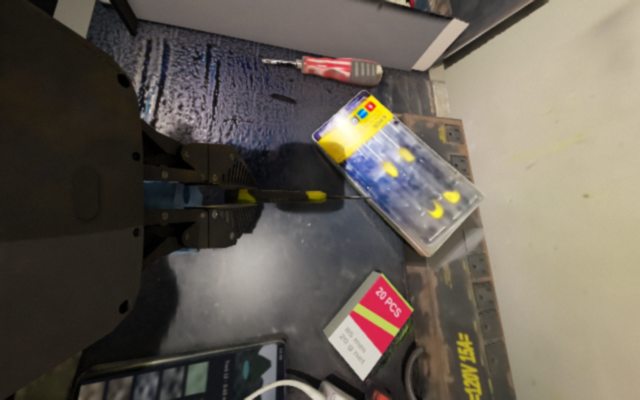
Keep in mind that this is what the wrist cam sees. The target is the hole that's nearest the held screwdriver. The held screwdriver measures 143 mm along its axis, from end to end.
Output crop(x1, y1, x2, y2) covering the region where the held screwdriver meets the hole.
crop(140, 120, 290, 270)
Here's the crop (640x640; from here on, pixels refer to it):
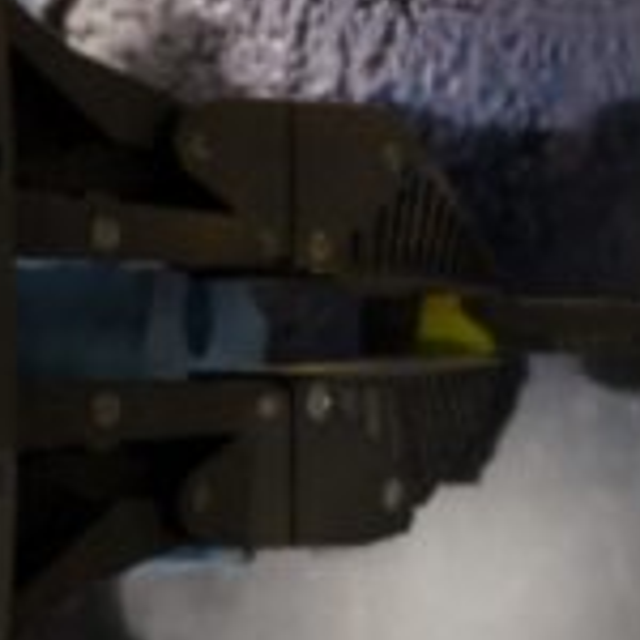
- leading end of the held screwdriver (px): (368, 326)
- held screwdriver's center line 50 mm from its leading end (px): (598, 329)
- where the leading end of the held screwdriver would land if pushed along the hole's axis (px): (204, 325)
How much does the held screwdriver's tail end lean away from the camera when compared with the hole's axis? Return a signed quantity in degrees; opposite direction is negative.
-7
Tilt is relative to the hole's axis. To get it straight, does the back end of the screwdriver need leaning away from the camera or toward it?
Away from the camera
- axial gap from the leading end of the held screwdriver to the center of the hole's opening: 32.2 mm
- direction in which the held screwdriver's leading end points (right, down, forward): [-0.99, -0.01, -0.14]
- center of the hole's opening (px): (198, 316)
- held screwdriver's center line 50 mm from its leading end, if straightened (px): (598, 328)
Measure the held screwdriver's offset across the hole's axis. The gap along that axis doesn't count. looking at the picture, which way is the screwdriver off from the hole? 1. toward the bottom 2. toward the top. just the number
1
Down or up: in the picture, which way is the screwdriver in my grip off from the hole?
down
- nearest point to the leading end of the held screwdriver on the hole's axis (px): (365, 318)
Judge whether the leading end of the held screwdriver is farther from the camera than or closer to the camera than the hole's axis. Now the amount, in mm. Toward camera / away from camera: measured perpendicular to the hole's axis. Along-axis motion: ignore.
Unclear from this view: probably between 2.0 mm closer and 9.0 mm farther. I'd look again from closer, or from another side.
